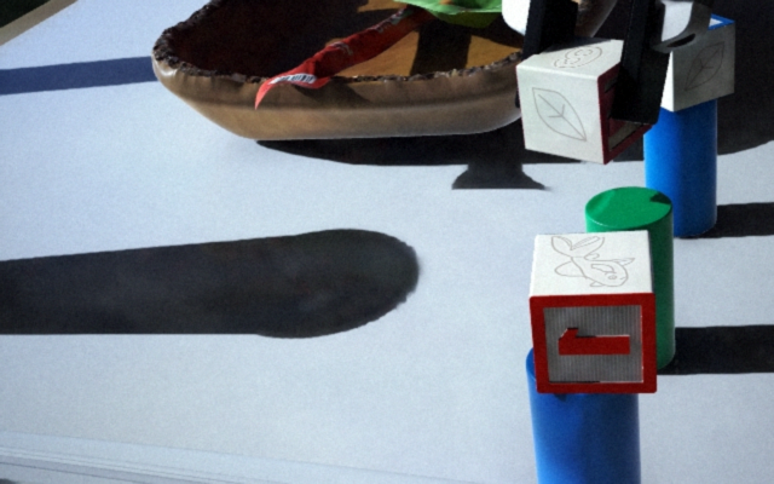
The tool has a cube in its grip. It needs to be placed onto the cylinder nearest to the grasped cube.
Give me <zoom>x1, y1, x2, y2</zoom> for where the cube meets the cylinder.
<zoom>450, 0, 720, 270</zoom>
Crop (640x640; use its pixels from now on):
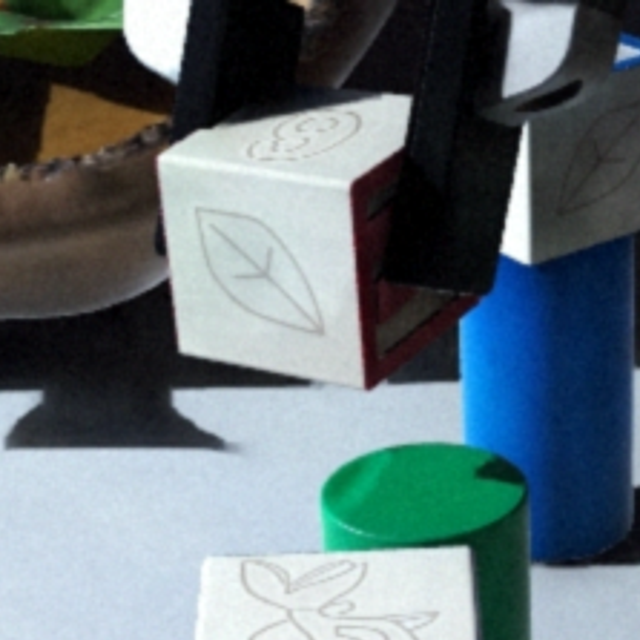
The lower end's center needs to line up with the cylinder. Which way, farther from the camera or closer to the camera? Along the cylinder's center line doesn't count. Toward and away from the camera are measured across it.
Closer
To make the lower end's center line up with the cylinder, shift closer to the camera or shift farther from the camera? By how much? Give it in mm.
Closer, 6 mm
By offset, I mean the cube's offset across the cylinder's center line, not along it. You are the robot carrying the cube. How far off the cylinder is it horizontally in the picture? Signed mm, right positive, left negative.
-12 mm
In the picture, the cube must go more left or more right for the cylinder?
More right
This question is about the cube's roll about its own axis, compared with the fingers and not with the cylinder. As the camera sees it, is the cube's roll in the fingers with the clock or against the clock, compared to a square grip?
with the clock
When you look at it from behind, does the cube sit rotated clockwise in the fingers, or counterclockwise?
clockwise
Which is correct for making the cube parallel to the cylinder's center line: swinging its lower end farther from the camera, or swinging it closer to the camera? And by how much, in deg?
Closer, 1°
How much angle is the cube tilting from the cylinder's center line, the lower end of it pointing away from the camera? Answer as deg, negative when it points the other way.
+1
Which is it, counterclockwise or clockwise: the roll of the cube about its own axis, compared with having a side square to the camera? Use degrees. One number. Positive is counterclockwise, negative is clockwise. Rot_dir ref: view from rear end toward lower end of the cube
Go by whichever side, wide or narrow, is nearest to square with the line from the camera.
-34
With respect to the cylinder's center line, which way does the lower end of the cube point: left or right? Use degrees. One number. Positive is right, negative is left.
+1
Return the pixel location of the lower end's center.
[329, 331]
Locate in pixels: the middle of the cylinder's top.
[423, 488]
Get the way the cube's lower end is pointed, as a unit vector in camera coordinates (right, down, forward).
[0.17, 0.85, 0.49]
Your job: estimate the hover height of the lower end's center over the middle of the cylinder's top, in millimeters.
22 mm
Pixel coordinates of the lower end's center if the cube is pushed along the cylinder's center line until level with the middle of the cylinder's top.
[336, 471]
